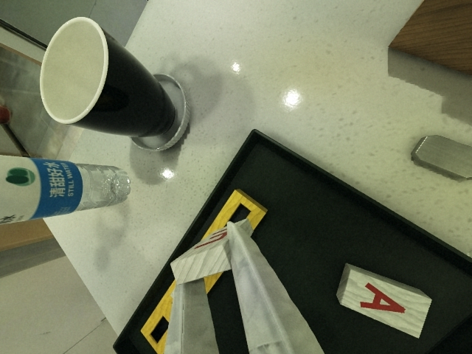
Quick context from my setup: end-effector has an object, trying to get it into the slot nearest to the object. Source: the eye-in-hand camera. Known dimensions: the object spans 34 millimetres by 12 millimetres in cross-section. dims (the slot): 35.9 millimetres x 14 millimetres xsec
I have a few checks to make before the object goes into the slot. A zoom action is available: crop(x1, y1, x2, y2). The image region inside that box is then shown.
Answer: crop(170, 180, 280, 290)
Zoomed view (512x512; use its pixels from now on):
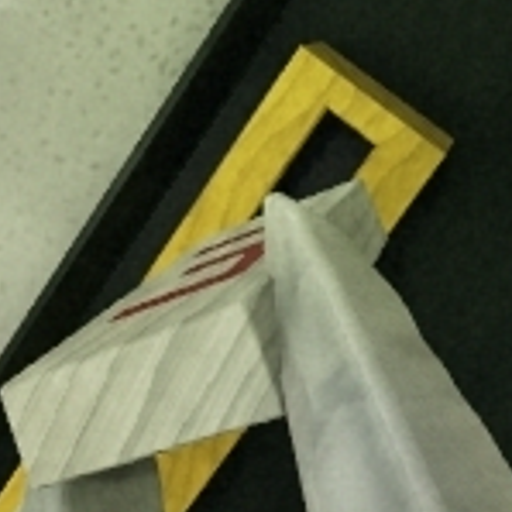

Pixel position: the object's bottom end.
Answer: x=293, y=238

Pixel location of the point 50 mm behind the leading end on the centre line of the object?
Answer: x=157, y=375

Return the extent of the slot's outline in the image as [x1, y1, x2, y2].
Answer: [240, 106, 377, 271]

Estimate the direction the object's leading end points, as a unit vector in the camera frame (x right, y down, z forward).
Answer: [0.30, 0.02, 0.95]

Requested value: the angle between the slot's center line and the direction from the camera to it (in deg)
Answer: 23 deg

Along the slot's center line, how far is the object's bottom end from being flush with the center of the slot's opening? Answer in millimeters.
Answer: 31 mm

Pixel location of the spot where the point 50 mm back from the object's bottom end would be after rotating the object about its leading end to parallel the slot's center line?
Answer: x=156, y=376

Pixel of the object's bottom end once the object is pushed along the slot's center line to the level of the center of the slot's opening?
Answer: x=337, y=194

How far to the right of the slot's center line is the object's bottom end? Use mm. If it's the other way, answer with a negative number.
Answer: 7

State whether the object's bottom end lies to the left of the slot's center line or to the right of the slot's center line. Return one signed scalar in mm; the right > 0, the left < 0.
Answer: 7

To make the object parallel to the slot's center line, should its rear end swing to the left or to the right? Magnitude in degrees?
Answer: 0 deg

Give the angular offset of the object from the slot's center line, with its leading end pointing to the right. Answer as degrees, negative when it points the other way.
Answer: 0

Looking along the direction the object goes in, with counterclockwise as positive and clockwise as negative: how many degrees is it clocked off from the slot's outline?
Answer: -31°

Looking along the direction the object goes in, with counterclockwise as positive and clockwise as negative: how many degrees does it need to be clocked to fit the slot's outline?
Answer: 31°

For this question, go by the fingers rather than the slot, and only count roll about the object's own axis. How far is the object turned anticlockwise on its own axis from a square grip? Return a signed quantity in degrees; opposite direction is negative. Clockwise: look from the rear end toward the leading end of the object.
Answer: -14

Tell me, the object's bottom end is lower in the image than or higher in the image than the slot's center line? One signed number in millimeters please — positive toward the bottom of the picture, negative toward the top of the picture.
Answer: 1
